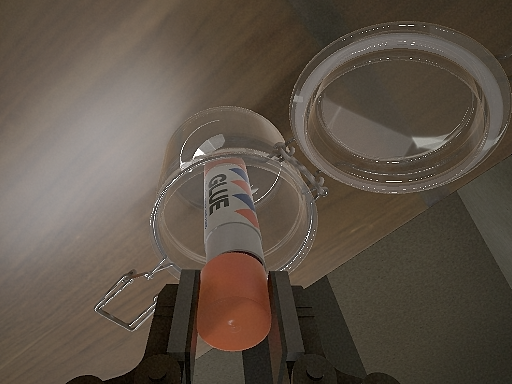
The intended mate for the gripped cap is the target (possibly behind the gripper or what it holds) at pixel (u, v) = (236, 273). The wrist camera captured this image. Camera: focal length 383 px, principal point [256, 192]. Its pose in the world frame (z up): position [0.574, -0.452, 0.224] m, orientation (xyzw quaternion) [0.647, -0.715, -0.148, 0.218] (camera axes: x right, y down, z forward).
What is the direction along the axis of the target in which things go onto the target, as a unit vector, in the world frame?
[0.00, 0.00, -1.00]
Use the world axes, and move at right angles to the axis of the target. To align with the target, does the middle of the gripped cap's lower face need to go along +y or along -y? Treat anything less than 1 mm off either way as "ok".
-y
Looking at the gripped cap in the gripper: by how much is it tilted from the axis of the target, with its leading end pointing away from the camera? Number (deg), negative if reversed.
4
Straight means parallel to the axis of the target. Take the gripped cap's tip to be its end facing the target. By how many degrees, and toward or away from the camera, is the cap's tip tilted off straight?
4 degrees, away from the camera.
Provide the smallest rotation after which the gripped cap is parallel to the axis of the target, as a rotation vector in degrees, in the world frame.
[3, -4, 0]
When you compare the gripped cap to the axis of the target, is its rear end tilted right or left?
left
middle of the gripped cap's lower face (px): [233, 279]
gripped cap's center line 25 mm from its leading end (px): [234, 326]
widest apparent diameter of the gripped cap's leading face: 67 px
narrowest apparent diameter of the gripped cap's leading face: 53 px
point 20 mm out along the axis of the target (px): [240, 309]
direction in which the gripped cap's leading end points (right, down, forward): [-0.06, -0.44, 0.89]
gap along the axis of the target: 4 mm
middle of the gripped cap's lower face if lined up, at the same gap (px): [237, 279]
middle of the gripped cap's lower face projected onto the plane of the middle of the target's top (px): [232, 273]
